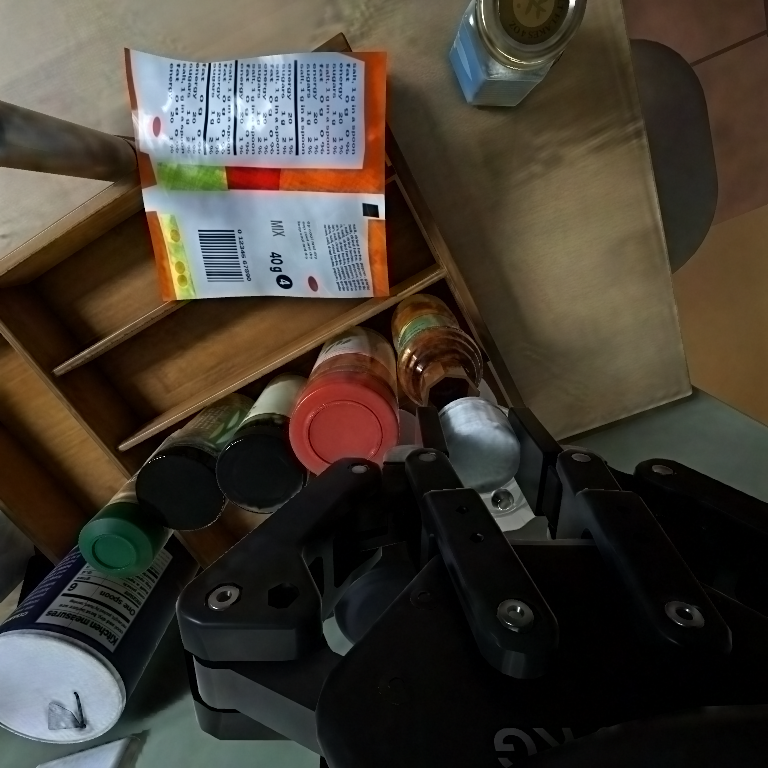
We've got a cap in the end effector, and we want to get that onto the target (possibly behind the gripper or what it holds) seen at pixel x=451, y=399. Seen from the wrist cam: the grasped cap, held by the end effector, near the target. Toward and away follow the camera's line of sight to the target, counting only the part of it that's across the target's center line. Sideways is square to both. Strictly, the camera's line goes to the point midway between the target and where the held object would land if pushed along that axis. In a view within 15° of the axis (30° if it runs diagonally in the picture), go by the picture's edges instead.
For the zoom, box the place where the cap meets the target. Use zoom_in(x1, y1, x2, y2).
zoom_in(400, 350, 540, 490)
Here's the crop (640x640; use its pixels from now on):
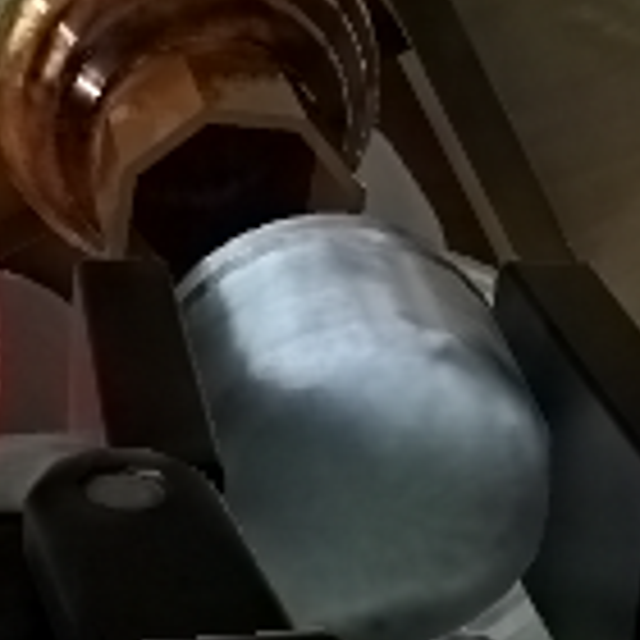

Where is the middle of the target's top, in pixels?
[236, 227]

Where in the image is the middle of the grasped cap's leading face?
[320, 381]

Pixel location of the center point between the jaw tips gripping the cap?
[322, 372]

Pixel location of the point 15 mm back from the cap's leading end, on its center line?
[355, 467]

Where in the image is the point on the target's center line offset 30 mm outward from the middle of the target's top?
[290, 368]

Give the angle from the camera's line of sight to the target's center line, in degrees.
23.2

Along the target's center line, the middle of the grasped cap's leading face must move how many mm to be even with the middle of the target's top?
25.0 mm

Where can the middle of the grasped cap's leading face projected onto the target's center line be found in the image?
[280, 342]

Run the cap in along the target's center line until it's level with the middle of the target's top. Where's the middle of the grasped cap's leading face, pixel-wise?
[272, 263]

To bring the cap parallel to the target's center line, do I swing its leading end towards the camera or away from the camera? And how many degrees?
0.7 deg towards

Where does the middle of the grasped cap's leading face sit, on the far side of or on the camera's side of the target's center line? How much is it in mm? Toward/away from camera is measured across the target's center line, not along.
4.6 mm to the far side

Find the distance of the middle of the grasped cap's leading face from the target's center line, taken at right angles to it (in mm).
4.9
